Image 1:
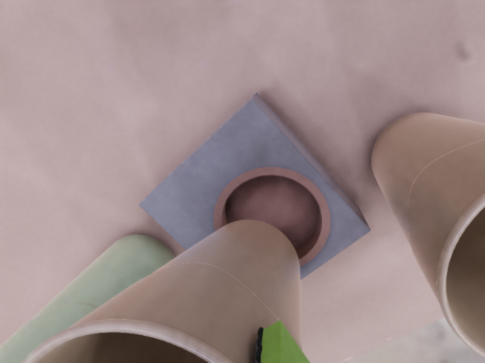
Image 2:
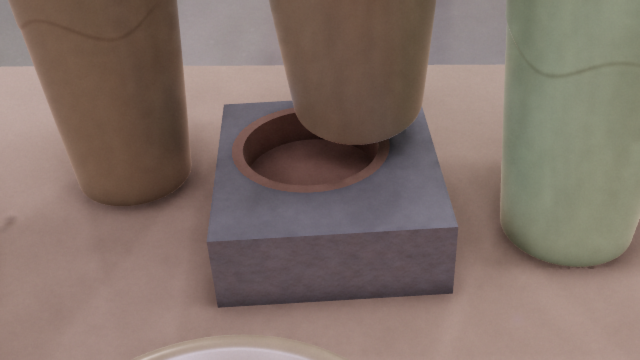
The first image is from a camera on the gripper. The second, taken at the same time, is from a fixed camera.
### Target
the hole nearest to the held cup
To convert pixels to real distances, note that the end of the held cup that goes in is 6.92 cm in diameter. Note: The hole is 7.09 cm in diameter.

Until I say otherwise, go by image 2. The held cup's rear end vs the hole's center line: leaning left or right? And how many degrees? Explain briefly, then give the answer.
Leading end at [357, 100]
50 mm back along its center line: [354, 21]
If it were straight, that would be at [356, 9]
The difference has a component of 3.2 px left
At about 2.11 px/mm, that's 3.2 / 2.11 = 1.5 mm
Its rear end leans asin(1.5 / 50) = 2° that way, so its leading end points right
So: 2° left
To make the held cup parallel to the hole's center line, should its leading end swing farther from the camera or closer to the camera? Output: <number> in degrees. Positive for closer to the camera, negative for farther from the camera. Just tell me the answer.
12
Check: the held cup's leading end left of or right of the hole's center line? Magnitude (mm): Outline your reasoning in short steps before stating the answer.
Leading end at [357, 100], hole at [310, 145]
Gap along the axis ≈ 19.9 mm
Pushed straight in, it lands at [358, 133]
Its miss has a component of 48.2 px right
Scale that way ≈ 1.89 px/mm
Offset = 48.2 / 1.89 = 25.5 mm
So: 25.5 mm right
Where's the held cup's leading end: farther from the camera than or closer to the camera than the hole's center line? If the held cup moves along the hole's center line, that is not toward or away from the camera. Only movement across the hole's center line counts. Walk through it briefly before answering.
Image 2: leading end at [357, 100], hole at [310, 145]
Image 1: leading end at [250, 266], hole at [271, 222]
Let g be the gap along the axis, d the offset away from image 2's camera, and s the offset to the right in image 2
s ≈ 25.5 mm
In image 2 it looks 21.6 mm out along the axis: 0.84 g + 0.54 d - 0.02 s = 21.6
In image 1 it looks -12.1 mm across the axis (right is positive): 0.67 d - 0.74 s = -12.1
Solving: g = 19.8 mm, d = 10.1 mm
So: farther
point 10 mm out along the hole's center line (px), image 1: [270, 228]
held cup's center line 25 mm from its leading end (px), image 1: [243, 281]
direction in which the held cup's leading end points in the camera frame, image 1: [0.21, -0.14, 0.97]
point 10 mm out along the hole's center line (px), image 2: [309, 129]
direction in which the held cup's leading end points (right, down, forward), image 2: [0.07, 0.67, 0.74]
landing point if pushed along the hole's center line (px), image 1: [252, 251]
